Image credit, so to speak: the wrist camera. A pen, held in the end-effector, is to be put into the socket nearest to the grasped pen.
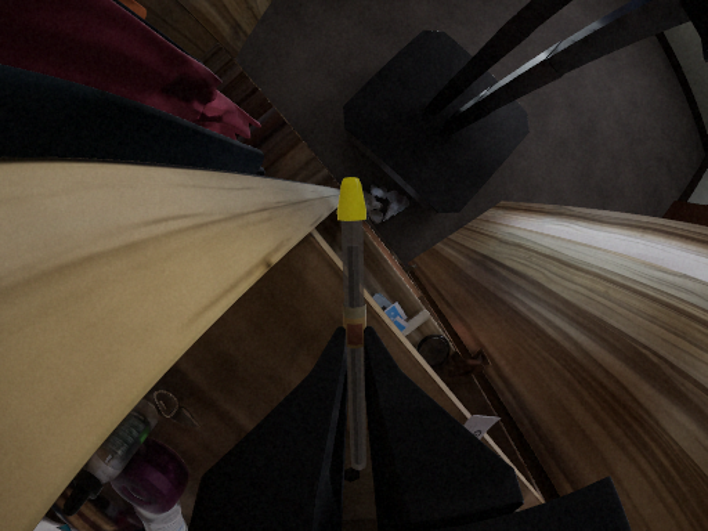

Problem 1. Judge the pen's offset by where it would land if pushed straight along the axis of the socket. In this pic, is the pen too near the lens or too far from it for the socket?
Too near
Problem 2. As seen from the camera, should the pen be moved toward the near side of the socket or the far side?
far
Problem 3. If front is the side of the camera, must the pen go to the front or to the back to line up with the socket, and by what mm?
To the back, 4.8 mm.
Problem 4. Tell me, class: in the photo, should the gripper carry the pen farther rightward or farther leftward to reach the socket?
It should carry it farther leftward.
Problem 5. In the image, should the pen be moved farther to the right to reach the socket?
No
